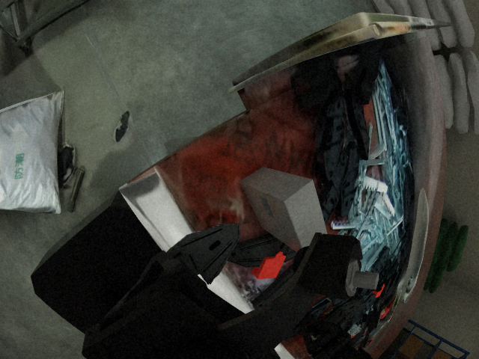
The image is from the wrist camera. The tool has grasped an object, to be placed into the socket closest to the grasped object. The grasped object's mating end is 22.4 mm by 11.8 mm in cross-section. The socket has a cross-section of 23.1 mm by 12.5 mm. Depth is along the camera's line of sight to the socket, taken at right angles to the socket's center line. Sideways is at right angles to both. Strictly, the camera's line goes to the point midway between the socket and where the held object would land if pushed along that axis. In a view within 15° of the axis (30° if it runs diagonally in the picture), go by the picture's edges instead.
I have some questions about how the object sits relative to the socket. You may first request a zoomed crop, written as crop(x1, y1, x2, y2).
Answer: crop(190, 160, 320, 290)
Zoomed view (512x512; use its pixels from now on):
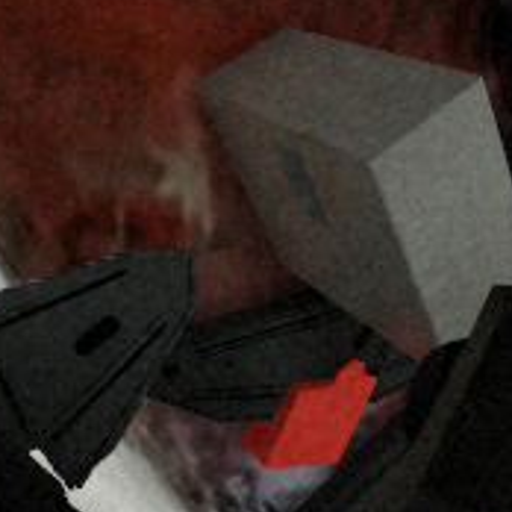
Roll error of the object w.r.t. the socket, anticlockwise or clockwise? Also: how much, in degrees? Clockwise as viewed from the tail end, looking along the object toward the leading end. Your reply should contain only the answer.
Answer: 21° anticlockwise
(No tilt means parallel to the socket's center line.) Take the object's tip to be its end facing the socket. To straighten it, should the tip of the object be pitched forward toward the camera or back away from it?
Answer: The tip should be pitched forward toward the camera.
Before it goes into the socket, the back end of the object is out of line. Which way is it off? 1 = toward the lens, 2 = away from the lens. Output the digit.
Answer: 1
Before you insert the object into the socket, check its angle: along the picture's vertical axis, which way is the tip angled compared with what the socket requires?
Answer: Up
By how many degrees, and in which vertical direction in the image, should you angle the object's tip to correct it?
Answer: 7° down
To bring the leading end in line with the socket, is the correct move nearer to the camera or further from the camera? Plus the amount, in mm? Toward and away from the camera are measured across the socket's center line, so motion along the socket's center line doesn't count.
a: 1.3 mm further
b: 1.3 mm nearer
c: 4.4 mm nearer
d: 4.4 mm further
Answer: c
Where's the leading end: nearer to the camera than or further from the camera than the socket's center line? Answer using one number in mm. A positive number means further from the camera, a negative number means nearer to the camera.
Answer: 4.4
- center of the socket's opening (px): (301,184)
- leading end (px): (186,255)
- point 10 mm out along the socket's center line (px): (268,207)
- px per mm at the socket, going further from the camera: 1.3
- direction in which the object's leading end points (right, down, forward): [0.71, -0.57, 0.42]
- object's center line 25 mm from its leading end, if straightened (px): (97,314)
